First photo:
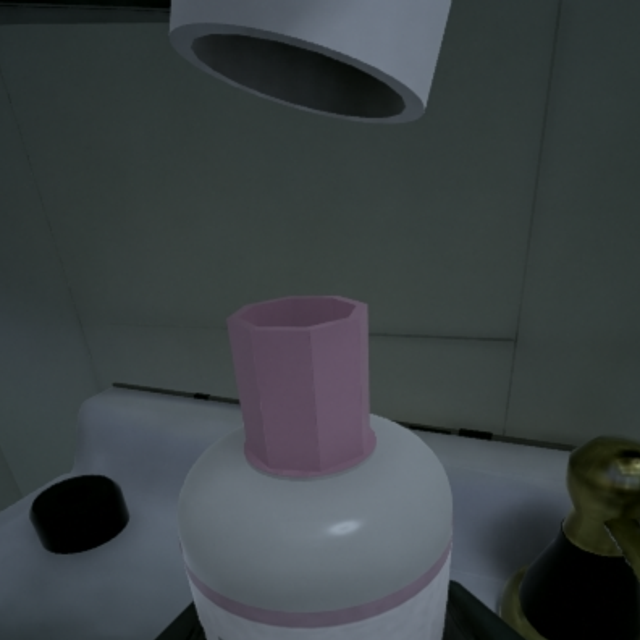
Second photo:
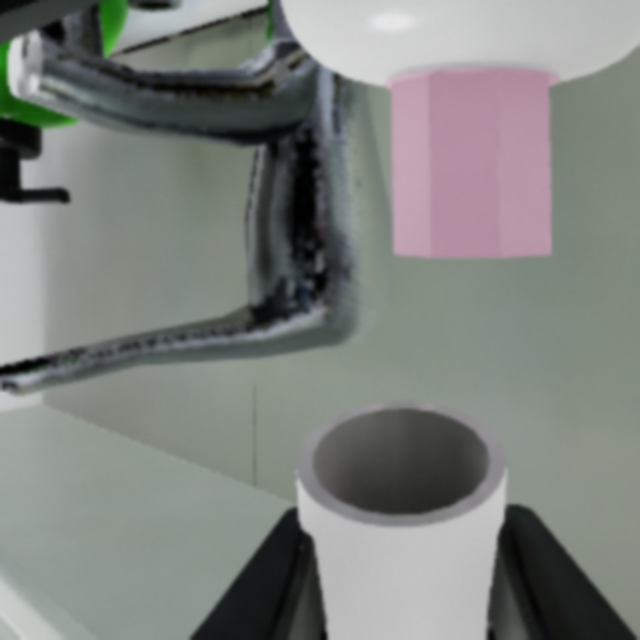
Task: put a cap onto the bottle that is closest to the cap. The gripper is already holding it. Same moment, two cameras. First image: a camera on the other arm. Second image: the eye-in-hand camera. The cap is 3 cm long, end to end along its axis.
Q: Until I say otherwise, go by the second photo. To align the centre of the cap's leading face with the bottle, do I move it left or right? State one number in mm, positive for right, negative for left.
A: 8.7
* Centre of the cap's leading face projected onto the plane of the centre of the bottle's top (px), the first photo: (319, 326)
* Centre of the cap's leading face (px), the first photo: (301, 82)
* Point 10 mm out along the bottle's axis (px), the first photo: (289, 226)
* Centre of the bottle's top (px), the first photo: (297, 310)

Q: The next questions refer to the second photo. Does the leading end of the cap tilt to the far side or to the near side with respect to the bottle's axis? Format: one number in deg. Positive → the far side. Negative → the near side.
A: -17

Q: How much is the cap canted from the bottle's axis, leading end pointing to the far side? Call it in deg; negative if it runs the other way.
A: -17
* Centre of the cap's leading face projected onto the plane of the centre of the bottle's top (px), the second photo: (397, 254)
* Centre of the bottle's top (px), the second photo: (474, 252)
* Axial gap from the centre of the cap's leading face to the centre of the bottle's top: 22.9 mm
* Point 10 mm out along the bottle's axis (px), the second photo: (476, 340)
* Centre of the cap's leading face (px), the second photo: (400, 456)
